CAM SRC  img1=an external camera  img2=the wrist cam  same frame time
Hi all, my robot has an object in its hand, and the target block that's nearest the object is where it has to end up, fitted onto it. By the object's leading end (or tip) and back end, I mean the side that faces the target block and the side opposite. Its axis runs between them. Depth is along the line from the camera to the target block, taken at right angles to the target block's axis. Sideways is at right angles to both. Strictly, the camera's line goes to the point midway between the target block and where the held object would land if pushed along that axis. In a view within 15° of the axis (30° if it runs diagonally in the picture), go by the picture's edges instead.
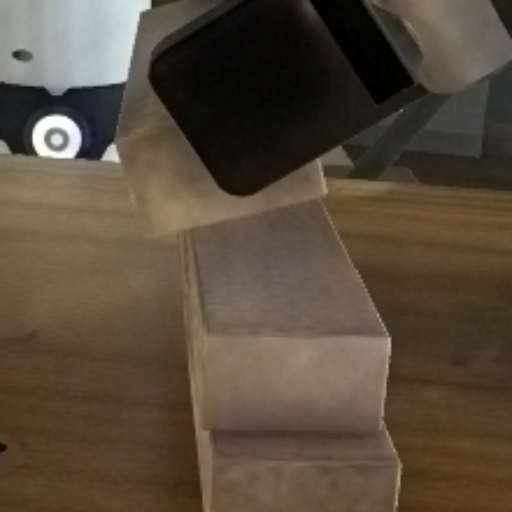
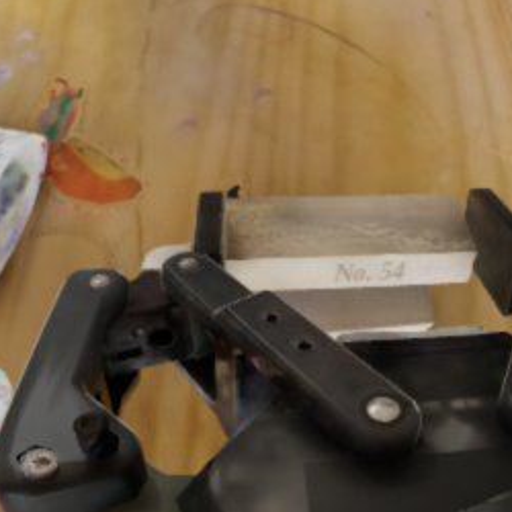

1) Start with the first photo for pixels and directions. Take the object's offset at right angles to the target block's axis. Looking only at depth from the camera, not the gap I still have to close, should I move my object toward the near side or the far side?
Toward the near side.
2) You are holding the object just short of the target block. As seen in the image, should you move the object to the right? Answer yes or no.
Yes
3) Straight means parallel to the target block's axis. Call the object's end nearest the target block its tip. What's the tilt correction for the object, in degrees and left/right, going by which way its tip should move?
17.0° left
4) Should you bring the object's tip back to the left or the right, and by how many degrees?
The left, 17.0°
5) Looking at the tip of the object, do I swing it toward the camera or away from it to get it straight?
Toward
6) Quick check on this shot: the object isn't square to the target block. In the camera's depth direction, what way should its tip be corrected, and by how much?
Toward the camera, 4.6°
